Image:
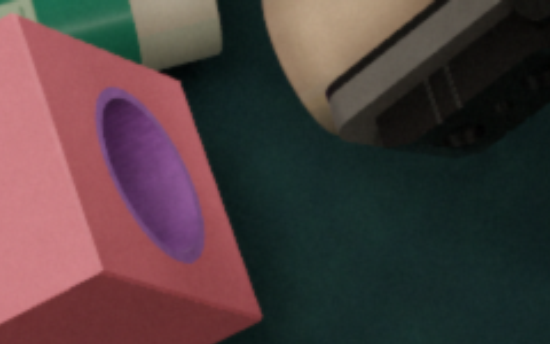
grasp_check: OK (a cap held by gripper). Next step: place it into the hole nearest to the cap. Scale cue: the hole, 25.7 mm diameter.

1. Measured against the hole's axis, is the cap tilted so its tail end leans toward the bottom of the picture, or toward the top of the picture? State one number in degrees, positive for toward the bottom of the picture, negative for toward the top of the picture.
1.4

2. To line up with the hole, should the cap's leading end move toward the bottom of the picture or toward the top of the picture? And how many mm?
down, 4.7 mm

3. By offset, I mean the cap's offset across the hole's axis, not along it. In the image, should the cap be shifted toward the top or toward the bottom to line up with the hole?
Toward the bottom

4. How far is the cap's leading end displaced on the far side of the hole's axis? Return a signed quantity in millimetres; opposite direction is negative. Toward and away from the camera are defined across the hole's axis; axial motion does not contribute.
-0.6

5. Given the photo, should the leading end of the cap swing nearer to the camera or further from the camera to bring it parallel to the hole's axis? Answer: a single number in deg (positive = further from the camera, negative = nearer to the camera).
1.6

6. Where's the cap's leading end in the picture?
(305, 58)

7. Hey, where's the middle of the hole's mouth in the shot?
(150, 174)

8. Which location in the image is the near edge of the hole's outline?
(122, 190)

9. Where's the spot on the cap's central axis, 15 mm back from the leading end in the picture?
(394, 14)

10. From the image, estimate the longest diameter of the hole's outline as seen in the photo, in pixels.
170 px

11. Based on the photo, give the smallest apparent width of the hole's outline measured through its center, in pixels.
63 px

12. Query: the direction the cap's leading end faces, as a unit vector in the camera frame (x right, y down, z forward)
[-0.83, 0.39, 0.40]

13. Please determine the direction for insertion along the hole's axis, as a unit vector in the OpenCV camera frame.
[-0.81, 0.40, 0.42]

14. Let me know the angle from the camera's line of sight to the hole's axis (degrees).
68.3°

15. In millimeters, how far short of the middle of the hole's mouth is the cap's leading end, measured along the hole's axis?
30.4 mm

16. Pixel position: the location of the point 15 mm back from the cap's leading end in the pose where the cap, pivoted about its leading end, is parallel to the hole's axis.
(392, 12)

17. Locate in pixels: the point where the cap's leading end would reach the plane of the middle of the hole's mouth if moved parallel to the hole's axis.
(135, 147)

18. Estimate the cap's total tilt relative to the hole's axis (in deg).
2.1°
